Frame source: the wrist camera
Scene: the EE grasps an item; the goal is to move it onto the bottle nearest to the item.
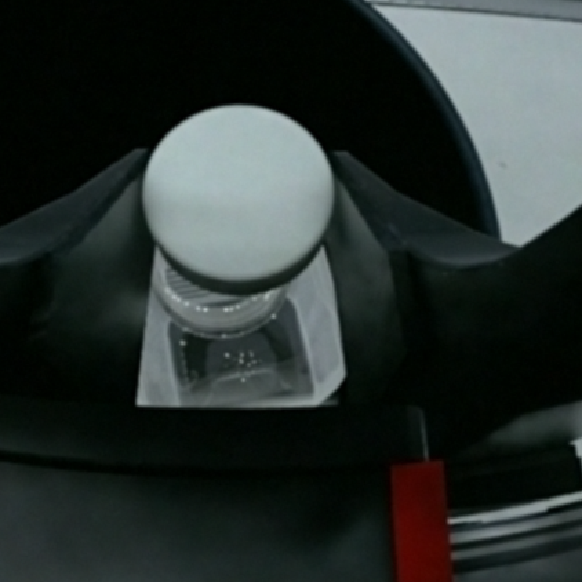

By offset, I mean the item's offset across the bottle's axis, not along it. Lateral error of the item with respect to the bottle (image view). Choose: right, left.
Right

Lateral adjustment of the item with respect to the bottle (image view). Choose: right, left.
Left

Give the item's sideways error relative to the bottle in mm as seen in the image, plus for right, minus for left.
+6.9 mm
